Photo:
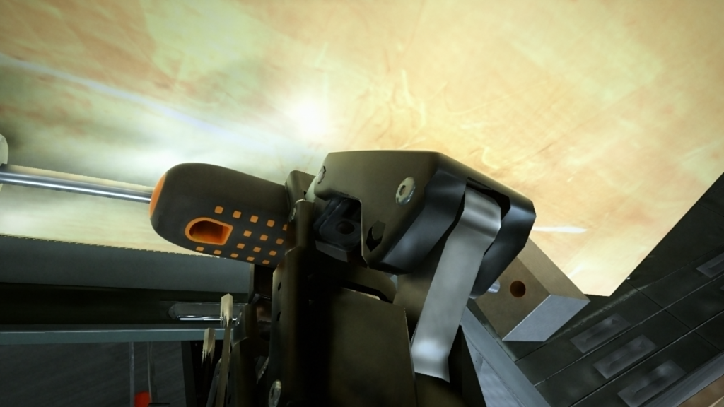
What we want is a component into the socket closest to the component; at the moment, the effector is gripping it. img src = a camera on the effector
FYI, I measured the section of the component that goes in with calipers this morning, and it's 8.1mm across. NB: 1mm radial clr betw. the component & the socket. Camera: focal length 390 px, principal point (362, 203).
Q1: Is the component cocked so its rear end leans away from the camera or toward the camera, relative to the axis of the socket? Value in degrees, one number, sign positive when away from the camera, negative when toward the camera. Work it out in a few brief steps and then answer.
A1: Leading end at (494, 286)
50 mm back along its center line: (430, 268)
If it were straight, that would be at (437, 276)
The difference has a component of 8.0 px away from the camera
At about 1.51 px/mm, that's 8.0 / 1.51 = 5.3 mm
Its rear end leans asin(5.3 / 50) = 6° that way, so its leading end points toward the camera
Answer: 6
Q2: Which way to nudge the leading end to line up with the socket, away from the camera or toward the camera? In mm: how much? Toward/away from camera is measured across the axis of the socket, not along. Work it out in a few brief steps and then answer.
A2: Leading end at (494, 286), socket at (517, 289)
Gap along the axis ≈ 20.7 mm
Pushed straight in, it lands at (514, 289)
Its miss has a component of 3.2 px away from the camera
Scale that way ≈ 1.54 px/mm
Offset = 3.2 / 1.54 = 2.1 mm
Answer: toward, 2.1 mm
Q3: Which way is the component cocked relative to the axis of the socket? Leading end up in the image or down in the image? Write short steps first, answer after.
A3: Leading end at (494, 286)
50 mm back along its center line: (430, 268)
If it were straight, that would be at (437, 276)
The difference has a component of 7.0 px up in the image
At about 1.99 px/mm, that's 7.0 / 1.99 = 3.5 mm
Its rear end leans asin(3.5 / 50) = 4° that way, so its leading end points down in the image
Answer: down
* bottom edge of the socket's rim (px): (516, 297)
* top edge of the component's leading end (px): (495, 279)
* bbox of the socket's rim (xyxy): [510, 280, 525, 297]
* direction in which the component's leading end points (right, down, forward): [0.82, 0.28, 0.49]
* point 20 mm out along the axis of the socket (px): (498, 286)
